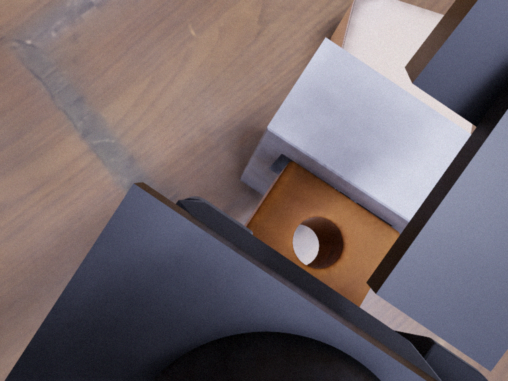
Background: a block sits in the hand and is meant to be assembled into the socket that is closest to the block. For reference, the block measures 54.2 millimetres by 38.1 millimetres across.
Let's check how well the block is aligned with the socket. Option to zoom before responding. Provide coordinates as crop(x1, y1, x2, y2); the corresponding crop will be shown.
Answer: crop(220, 50, 490, 320)
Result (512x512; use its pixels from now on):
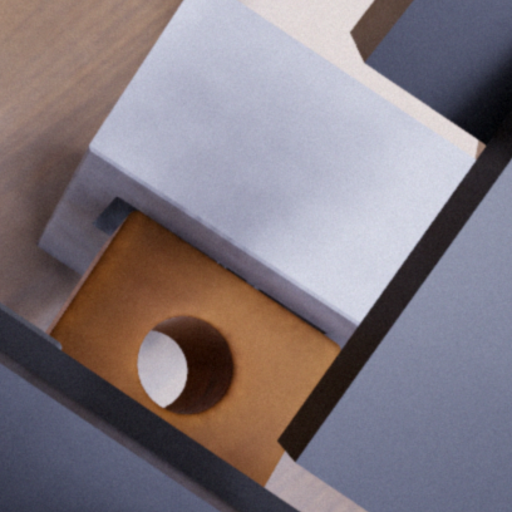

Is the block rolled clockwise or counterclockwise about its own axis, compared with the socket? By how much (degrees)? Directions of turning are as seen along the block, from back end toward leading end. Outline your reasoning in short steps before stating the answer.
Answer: Across its leading end, its midline runs from [119, 224] to [309, 352]
Matched to the socket, that would run from [120, 224] to [307, 352]
So it's rolled about 2° counterclockwise
Final answer: Counterclockwise, 2 degrees

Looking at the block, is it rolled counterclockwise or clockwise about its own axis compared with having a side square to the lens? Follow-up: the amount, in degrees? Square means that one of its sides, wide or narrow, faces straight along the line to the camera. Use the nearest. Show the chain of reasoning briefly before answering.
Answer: Across its leading end, its midline runs from [119, 224] to [309, 352]
Square to the camera, that would run from [117, 230] to [316, 350]
So it's rolled about 10° clockwise
Final answer: Clockwise, 10 degrees

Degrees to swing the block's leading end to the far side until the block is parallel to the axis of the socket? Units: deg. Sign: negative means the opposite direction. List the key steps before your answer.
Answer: If it were straight, the block would be seen about 77° from end-on
It's seen about 74° from end-on
Its back end leans 77 - 74 = 3° to the near side, so its leading end points to the far side
Final answer: -3

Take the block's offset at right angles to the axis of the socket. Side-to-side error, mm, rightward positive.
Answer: 5.0 mm

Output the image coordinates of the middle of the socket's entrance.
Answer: [198, 273]

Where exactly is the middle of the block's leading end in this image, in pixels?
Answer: [214, 288]

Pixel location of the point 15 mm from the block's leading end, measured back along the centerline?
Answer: [181, 341]

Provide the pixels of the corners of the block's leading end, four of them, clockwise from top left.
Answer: [135, 205], [345, 347], [278, 356], [106, 240]

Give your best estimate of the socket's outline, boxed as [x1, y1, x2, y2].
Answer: [91, 195, 328, 336]

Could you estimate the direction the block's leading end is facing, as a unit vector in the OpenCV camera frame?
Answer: [0.55, -0.81, 0.19]

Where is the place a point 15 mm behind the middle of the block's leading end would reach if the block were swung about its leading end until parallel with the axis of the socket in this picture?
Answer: [181, 342]

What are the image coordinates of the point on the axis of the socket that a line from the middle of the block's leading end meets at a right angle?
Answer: [194, 279]

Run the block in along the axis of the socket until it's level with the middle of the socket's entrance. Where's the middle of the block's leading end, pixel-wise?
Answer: [217, 282]
